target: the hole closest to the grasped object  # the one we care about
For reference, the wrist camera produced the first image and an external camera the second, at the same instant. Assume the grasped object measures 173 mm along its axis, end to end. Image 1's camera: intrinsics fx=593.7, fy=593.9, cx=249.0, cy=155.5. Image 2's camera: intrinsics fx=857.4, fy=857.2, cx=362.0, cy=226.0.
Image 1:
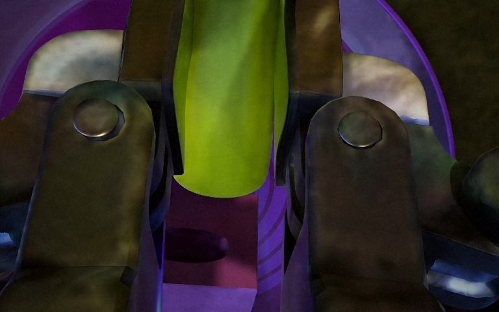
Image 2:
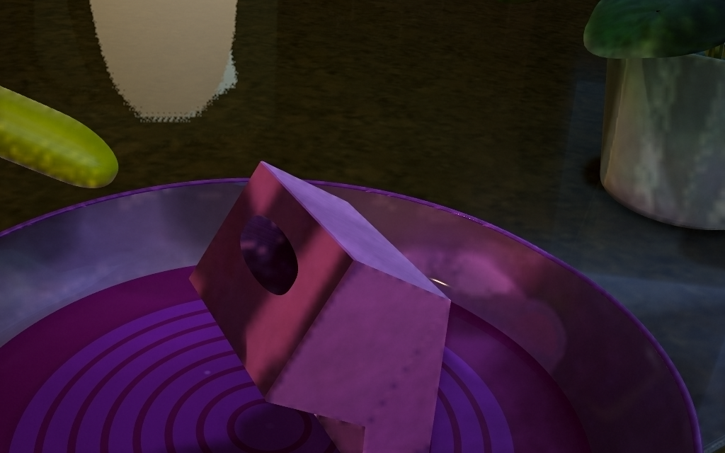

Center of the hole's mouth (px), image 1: x=186, y=244
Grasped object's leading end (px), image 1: x=217, y=191
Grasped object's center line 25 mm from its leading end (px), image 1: x=223, y=131
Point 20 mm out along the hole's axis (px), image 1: x=188, y=212
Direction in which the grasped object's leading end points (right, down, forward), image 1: [-0.09, 0.58, 0.81]
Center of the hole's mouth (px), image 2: x=267, y=253
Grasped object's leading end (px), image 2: x=113, y=166
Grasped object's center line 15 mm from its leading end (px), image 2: x=38, y=136
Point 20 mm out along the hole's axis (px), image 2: x=188, y=222
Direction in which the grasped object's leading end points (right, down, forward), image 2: [0.70, 0.32, 0.64]
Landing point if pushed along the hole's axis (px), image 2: x=260, y=227
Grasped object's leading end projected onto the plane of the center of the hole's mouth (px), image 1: x=210, y=253
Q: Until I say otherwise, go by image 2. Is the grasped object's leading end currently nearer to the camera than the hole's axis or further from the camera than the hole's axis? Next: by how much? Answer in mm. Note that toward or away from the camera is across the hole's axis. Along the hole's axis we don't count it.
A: Further, 6.4 mm
